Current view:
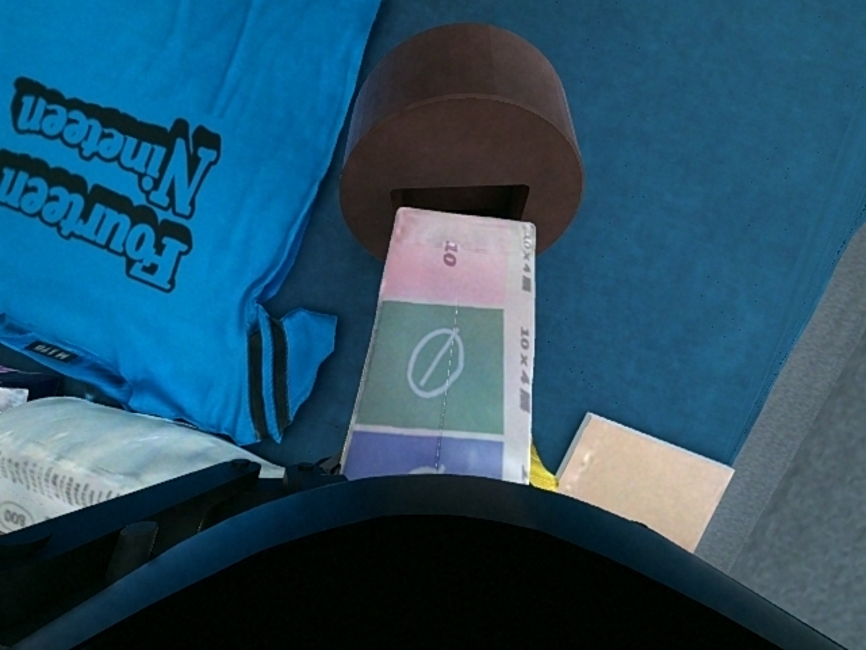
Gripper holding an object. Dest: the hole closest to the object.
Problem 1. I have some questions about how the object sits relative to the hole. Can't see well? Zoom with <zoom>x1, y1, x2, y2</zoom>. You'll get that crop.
<zoom>270, 100, 670, 500</zoom>
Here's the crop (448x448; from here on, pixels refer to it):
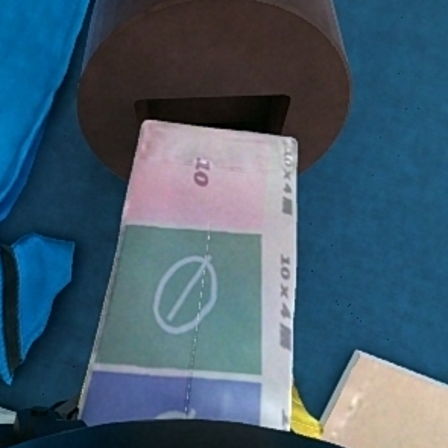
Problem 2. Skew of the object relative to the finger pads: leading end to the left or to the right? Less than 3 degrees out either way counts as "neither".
neither
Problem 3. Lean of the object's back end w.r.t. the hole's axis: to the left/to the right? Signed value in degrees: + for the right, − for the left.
-7
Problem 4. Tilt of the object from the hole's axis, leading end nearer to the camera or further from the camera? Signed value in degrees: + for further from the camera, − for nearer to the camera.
0
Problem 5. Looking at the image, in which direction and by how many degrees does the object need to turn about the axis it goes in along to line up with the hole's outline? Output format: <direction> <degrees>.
counterclockwise 6
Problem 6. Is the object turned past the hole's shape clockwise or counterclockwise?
clockwise
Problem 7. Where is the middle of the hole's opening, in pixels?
(210, 135)
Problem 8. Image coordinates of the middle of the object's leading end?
(214, 157)
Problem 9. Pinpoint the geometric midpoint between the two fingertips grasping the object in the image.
(178, 431)
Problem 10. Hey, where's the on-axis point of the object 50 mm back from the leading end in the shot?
(204, 241)
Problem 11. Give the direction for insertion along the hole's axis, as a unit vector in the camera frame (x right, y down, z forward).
[0.02, -0.93, 0.38]
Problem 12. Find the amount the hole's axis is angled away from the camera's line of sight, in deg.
48 degrees
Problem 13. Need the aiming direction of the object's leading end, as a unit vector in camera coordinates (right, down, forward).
[0.13, -0.92, 0.36]
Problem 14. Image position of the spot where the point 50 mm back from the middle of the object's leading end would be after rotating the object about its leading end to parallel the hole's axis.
(216, 242)
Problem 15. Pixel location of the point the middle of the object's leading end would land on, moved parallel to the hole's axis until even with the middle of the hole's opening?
(213, 137)
